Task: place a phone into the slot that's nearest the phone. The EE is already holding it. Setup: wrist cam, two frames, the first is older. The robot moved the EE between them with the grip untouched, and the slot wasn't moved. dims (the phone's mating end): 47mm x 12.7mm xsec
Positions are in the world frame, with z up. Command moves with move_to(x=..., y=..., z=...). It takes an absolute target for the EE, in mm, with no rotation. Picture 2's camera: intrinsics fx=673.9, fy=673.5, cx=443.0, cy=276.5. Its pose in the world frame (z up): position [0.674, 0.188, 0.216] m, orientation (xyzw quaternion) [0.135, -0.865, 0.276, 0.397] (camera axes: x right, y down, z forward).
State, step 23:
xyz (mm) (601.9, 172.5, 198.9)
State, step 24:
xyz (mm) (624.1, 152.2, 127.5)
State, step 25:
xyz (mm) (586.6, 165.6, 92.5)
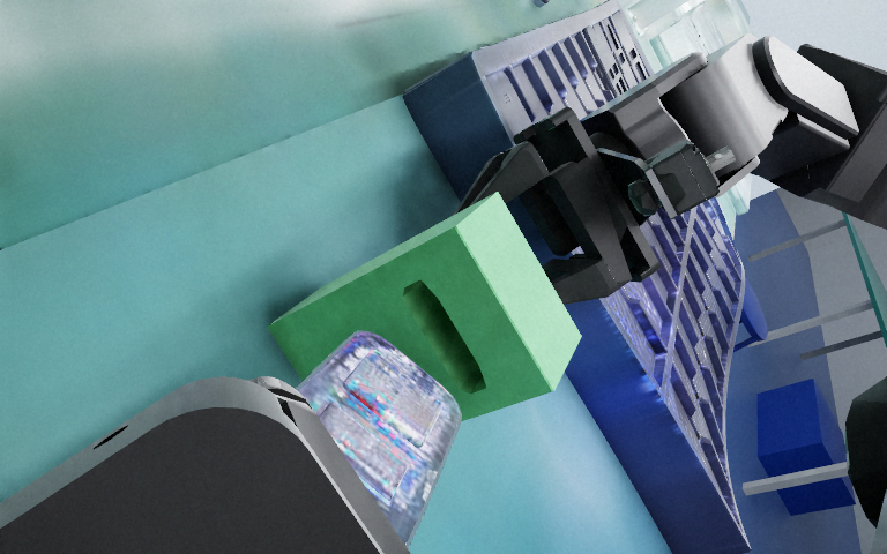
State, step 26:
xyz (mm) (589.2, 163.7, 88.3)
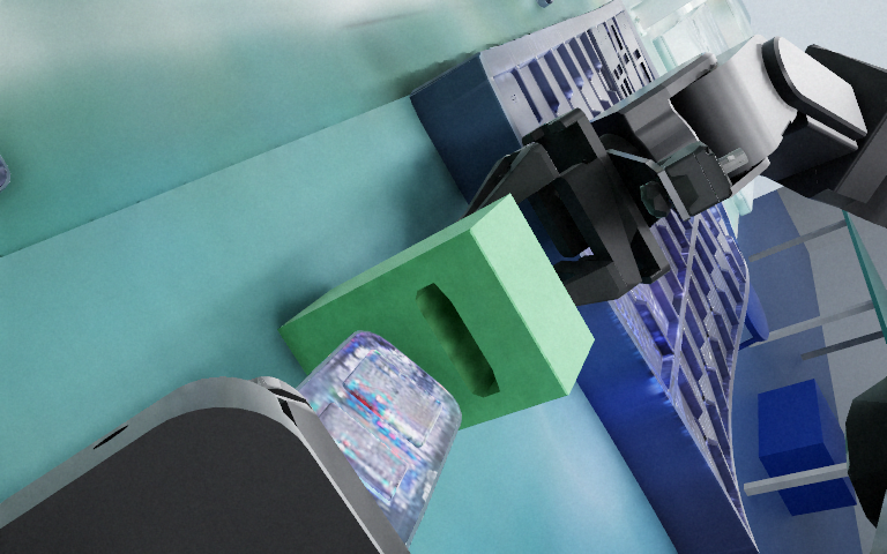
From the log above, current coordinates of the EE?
(589.2, 163.7, 88.3)
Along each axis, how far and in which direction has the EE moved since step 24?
(-34.9, 11.5, -39.2)
